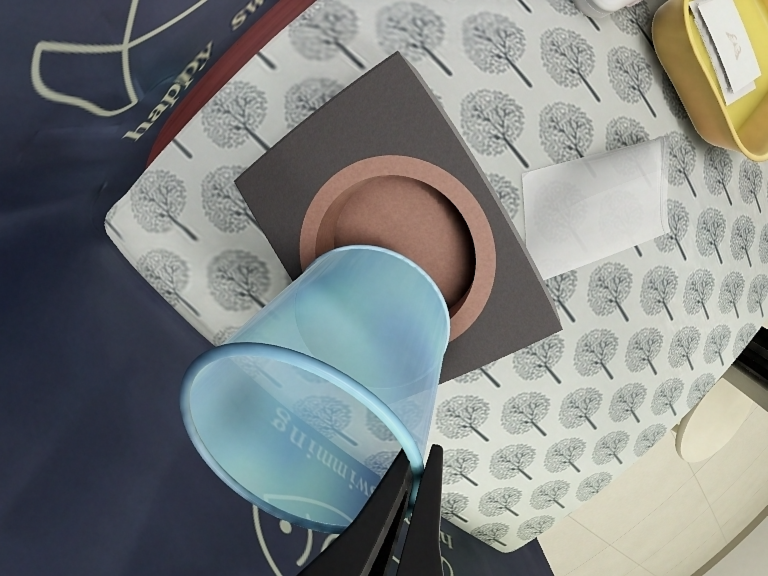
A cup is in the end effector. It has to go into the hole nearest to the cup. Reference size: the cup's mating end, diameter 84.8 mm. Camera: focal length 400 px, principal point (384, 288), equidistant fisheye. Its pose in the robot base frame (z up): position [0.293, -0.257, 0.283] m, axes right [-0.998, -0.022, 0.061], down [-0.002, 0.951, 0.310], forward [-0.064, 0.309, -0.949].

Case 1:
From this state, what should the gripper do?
Tilt the cup's rear end 3.0 degrees left and 6.8 degrees up in the image, pivoting on its leading end. Shift the cup 8.7 mm right and 31.1 mm up in the image. Then guide it straight in.
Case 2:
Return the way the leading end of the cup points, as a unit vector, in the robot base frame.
[-0.30, -0.12, -0.95]
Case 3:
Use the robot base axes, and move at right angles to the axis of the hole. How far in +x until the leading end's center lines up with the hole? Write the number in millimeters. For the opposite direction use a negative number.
-7.5
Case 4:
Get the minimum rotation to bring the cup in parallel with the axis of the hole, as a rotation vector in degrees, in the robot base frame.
[6, 3, -2]
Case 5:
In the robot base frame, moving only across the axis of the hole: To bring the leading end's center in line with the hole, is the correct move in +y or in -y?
-y
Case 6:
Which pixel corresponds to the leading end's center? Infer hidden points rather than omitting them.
(368, 321)
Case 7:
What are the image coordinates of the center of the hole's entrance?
(391, 259)
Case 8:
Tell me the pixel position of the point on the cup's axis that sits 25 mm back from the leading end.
(354, 347)
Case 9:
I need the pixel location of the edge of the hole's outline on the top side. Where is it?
(391, 174)
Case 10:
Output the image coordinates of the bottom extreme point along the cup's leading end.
(372, 386)
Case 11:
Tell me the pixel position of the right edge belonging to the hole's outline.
(475, 266)
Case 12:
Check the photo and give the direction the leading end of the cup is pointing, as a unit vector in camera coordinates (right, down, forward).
[0.24, -0.40, 0.88]
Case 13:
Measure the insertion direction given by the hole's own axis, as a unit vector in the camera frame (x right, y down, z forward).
[0.29, -0.29, 0.91]
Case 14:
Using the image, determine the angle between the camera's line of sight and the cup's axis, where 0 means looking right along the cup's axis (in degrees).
33.4
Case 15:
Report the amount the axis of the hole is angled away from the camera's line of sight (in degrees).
20.9
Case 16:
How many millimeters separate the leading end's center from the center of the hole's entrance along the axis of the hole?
11.3 mm
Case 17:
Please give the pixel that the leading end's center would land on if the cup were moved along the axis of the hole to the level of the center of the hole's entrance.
(375, 314)
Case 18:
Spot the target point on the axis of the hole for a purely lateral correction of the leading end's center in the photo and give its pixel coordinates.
(384, 265)
